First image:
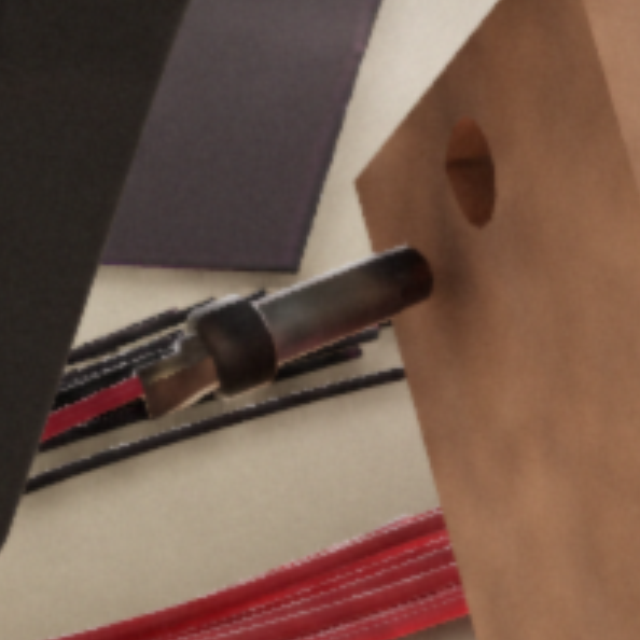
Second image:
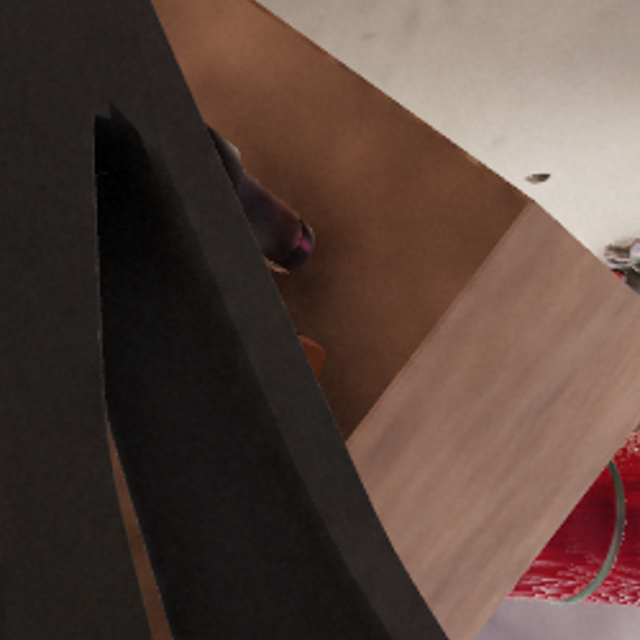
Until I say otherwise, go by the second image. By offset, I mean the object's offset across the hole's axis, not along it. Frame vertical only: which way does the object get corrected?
Toward the bottom

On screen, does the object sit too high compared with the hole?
Yes

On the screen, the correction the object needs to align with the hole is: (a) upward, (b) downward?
(b) downward

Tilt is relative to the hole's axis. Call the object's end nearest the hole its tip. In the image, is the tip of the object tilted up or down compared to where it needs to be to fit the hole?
down

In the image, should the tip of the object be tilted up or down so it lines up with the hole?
up

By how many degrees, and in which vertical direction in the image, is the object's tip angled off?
6° down

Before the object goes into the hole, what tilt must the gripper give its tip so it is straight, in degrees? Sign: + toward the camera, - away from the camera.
-10°
